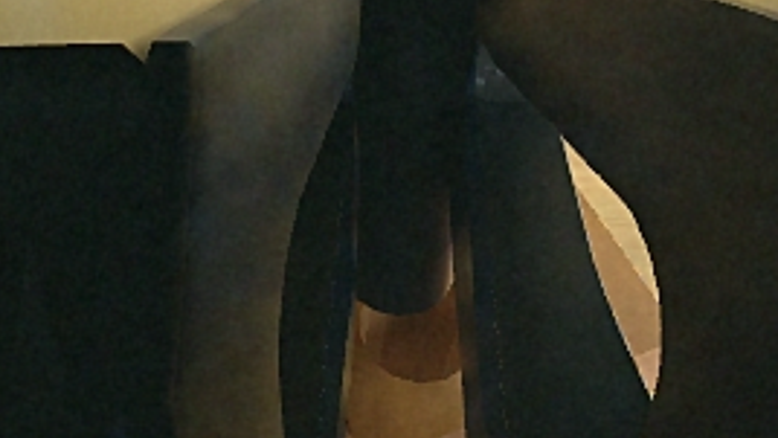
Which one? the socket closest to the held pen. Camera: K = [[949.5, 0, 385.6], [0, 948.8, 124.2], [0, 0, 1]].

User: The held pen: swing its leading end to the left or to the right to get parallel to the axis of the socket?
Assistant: Left

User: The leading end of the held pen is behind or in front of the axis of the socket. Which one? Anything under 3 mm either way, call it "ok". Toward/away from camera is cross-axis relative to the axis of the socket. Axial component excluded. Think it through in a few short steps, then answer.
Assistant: Leading end at (398, 283), socket at (419, 327)
Gap along the axis ≈ 5.4 mm
Pushed straight in, it lands at (393, 310)
Its miss has a component of 10.9 px away from the viewer
Scale that way ≈ 8.18 px/mm
Offset = 10.9 / 8.18 = 1.3 mm
Answer: ok

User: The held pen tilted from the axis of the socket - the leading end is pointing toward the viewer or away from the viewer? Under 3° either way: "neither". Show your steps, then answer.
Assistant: Leading end at (398, 283)
20 mm back along its center line: (406, 128)
If it were straight, that would be at (421, 163)
The difference has a component of 35.6 px away from the viewer
At about 8.48 px/mm, that's 35.6 / 8.48 = 4.2 mm
Its rear end leans asin(4.2 / 20) = 12° that way, so its leading end points toward the viewer
Answer: Toward
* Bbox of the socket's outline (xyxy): [360, 276, 478, 382]
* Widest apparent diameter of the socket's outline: 120 px
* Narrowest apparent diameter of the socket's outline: 105 px
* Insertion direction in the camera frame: [-0.09, 0.65, 0.75]
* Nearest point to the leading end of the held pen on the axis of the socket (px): (425, 301)
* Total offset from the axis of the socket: 3.4 mm
